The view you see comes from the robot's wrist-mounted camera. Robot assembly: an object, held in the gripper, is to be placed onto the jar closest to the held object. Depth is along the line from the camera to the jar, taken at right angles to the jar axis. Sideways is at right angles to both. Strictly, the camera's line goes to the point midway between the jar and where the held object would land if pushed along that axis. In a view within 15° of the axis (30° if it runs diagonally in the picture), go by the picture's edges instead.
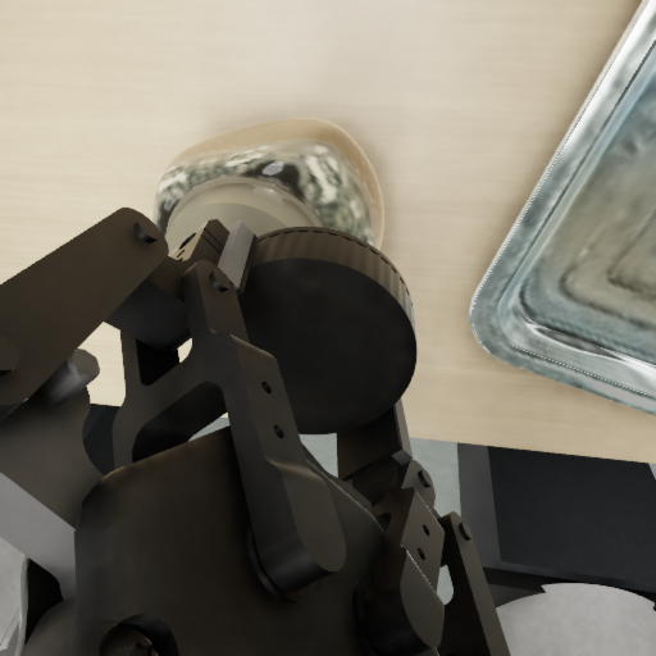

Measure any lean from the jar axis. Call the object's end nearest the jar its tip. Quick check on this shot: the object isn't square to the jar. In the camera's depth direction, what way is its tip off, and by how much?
Away from the camera, 2°
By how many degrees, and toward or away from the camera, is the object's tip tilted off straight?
2 degrees, away from the camera.
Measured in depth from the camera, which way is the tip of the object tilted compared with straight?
Away from the camera
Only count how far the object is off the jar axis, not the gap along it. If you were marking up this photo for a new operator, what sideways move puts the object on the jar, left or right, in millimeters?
Left, 27 mm
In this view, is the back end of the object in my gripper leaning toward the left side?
No
